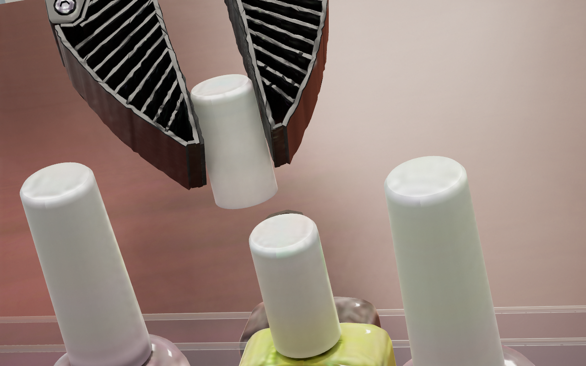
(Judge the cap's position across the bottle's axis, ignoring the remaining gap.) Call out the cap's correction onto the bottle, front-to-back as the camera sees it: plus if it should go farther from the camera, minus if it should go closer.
+2 mm
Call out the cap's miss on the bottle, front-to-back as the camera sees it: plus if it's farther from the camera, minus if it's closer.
-2 mm
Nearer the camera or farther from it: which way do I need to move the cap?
Farther from it.
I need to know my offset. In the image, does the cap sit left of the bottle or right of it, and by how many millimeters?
Left of it, 7 mm
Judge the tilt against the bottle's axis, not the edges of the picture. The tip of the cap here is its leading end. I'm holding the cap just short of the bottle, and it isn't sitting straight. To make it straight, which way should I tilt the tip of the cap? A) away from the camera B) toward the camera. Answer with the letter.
A
